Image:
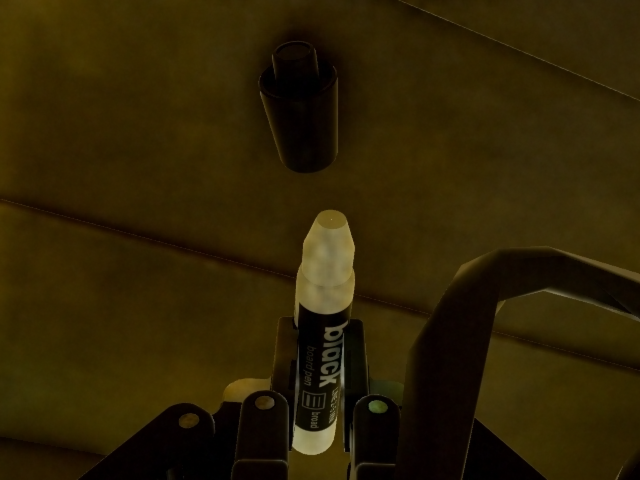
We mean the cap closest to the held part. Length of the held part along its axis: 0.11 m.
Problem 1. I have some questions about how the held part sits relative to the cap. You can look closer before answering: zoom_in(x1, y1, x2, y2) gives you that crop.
zoom_in(170, 90, 450, 370)
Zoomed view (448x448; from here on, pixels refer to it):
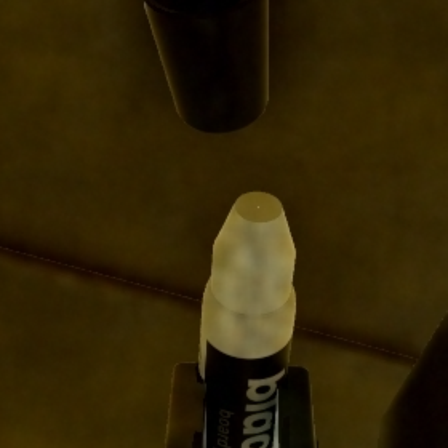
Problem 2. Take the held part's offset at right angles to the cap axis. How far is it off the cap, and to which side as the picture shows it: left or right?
3.5 mm to the right
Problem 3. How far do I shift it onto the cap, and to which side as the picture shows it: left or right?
3.5 mm to the left
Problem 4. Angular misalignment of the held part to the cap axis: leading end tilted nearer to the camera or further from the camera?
Further
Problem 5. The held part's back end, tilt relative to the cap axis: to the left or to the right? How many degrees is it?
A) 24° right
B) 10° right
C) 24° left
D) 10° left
D
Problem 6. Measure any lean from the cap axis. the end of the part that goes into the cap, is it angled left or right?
right
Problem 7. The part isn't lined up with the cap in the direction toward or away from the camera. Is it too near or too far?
Too near
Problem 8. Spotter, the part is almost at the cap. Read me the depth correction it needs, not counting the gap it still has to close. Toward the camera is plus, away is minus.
-13.0 mm
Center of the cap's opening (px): (222, 103)
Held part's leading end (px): (258, 206)
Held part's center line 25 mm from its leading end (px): (248, 310)
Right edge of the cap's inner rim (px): (266, 96)
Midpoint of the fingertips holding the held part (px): (240, 406)
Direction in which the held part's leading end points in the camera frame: [0.06, -0.74, -0.67]
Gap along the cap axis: 12.4 mm
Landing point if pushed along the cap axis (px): (251, 151)
